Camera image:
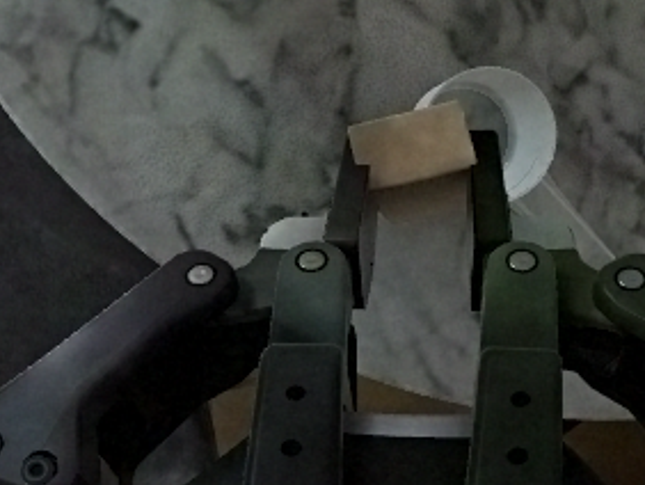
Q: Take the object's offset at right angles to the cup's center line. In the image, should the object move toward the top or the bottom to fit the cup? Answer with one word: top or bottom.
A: top
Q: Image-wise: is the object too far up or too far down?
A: Too far down
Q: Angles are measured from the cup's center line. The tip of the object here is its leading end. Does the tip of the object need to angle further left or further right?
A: Further left
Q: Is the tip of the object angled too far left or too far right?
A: Too far right
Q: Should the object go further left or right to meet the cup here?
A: right
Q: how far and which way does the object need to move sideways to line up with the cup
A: 23 mm right
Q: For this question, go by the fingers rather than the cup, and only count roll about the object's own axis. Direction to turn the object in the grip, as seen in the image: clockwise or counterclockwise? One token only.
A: clockwise
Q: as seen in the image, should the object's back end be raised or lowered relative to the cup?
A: it should be lowered.
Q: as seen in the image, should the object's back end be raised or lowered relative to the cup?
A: it should be lowered.
